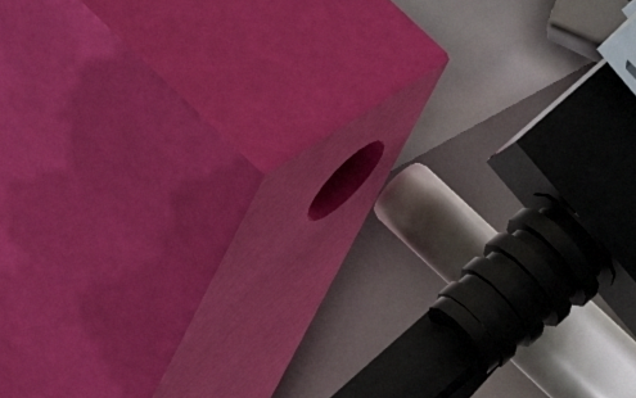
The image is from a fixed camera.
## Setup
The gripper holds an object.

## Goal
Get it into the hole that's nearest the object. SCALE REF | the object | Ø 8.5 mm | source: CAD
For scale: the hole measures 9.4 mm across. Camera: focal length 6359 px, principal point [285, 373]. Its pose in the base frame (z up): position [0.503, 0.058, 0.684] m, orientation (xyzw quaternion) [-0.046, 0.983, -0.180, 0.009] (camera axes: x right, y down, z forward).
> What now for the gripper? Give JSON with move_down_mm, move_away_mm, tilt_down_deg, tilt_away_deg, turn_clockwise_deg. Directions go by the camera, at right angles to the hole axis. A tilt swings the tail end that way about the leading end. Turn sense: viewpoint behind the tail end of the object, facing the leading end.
{"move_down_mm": 2.6, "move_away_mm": -4.2, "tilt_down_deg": 0, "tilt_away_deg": 1, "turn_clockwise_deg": 0}
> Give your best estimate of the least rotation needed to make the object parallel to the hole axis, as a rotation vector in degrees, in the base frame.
[-1, -1, 0]
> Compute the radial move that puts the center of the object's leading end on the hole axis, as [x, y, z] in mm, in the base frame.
[2.4, 2.8, 3.3]
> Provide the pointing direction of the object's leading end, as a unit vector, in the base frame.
[0.76, -0.64, -0.01]
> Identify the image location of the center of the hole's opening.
[346, 180]
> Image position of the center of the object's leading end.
[395, 186]
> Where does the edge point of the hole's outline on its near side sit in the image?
[335, 170]
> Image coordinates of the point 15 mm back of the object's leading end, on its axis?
[516, 298]
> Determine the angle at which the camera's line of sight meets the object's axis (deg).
74.1
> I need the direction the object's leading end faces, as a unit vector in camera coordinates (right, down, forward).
[-0.70, -0.66, 0.27]
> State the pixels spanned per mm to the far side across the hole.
3.1
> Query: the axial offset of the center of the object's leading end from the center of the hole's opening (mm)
2.5
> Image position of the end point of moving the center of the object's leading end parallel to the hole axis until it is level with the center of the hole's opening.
[376, 167]
